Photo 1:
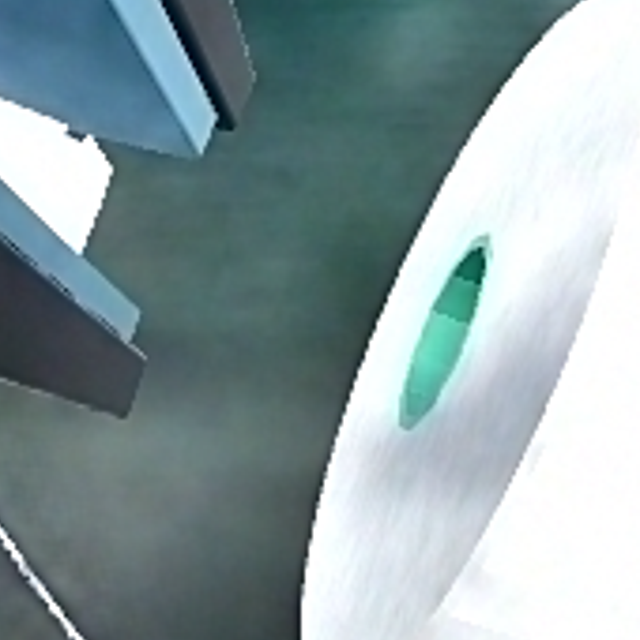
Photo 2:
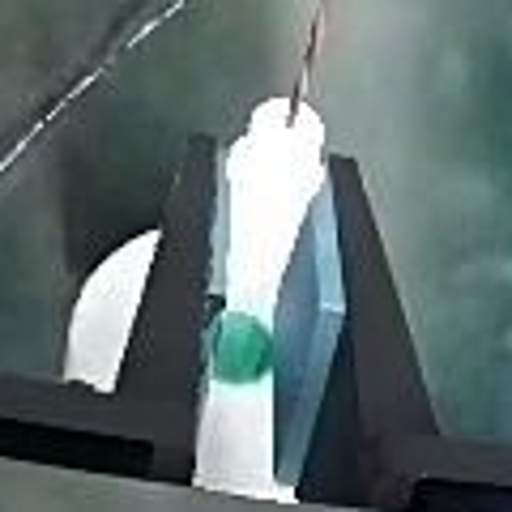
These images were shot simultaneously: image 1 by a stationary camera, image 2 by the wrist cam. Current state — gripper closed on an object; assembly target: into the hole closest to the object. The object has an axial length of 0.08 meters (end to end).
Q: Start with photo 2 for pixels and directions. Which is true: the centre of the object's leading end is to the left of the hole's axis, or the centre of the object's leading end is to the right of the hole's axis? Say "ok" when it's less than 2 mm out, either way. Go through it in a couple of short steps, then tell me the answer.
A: Leading end at x=248, y=256, hole at x=235, y=347
Gap along the axis ≈ 26.9 mm
Pushed straight in, it lands at x=218, y=350
Its miss has a component of 15.6 px left
Scale that way ≈ 5.75 px/mm
Offset = 15.6 / 5.75 = 2.7 mm
Answer: Left
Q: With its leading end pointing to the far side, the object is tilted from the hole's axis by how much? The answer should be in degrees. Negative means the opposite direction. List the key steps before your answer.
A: If it were straight, the object would be seen about 40° from end-on
It's seen about 30° from end-on
Its back end leans 40 - 30 = 10° to the near side, so its leading end points to the far side
Answer: 10
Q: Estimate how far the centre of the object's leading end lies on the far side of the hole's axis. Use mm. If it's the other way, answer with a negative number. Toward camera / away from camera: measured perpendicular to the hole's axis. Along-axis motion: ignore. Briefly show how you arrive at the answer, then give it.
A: Photo 2: leading end at x=248, y=256, hole at x=235, y=347
Photo 1: leading end at x=87, y=227, hole at x=443, y=330
Let g be the gap along the axis, d the offset away from photo 2's camera, and s the offset to the right in photo 2
s ≈ -2.7 mm
In photo 2 it looks 14.0 mm out along the axis: 0.57 g + 0.82 d + 0.01 s = 14.0
In photo 1 it looks 25.8 mm out along the axis: 0.98 g + 0.22 d + 0.01 s = 25.8
Solving: g = 26.7 mm, d = -1.4 mm
Answer: -1.4
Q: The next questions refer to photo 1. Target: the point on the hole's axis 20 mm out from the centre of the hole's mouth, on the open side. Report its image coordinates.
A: x=192, y=228
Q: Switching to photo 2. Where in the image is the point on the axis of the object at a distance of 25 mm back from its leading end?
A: x=275, y=168
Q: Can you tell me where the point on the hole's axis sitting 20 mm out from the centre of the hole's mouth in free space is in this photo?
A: x=259, y=280
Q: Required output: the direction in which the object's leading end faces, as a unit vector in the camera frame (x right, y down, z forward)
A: [-0.10, 0.55, 0.83]
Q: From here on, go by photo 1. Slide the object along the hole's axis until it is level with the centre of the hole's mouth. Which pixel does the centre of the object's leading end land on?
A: x=434, y=365
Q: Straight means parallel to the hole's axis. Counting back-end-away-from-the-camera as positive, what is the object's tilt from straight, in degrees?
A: -9 degrees
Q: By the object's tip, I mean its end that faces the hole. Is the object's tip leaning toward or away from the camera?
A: It's leaning away from the camera.
